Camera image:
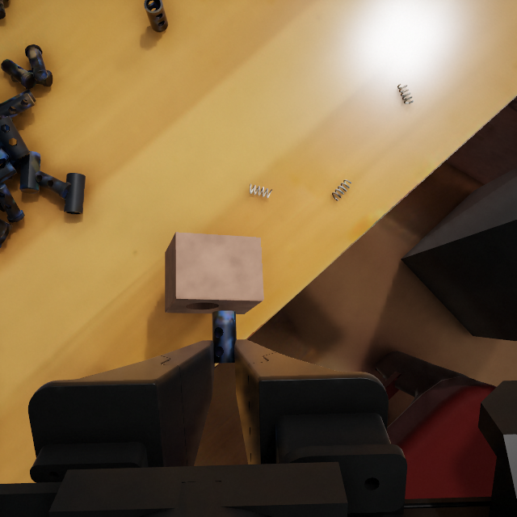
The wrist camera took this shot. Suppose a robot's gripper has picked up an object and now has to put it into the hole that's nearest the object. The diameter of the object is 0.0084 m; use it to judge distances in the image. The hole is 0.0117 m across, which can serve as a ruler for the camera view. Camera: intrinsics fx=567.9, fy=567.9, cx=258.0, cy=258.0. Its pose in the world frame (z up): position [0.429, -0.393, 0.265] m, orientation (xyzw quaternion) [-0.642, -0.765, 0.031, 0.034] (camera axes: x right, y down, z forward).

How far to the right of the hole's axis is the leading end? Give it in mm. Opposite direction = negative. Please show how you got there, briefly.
Leading end at (223, 311), hole at (202, 306)
Gap along the axis ≈ 2.3 mm
Pushed straight in, it lands at (223, 305)
Its miss has a component of 21.4 px to the right
Scale that way ≈ 2.82 px/mm
Offset = 21.4 / 2.82 = 7.6 mm
=> +7.6

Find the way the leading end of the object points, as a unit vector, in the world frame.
[-0.98, -0.20, -0.09]

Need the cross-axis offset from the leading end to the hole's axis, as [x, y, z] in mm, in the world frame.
[1.8, -7.4, -0.4]

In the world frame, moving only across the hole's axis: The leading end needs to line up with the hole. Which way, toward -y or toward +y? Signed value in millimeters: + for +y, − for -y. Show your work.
Move to the right ≈ -7.6 mm, along [-0.20, 0.98, -0.07]
Move away from the viewer ≈ 1.0 mm, along [0.22, -0.02, -0.98]
y: -7.6 × 0.98 + 1.0 × -0.02 = -7.5 mm
=> -7.5

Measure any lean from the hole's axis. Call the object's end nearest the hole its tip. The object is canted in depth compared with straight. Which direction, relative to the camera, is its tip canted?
Toward the camera

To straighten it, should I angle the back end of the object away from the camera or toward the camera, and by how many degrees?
Toward the camera, 7 degrees
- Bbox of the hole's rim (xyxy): [185, 302, 218, 309]
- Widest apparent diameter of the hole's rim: 33 px
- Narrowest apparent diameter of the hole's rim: 7 px
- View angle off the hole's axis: 78°
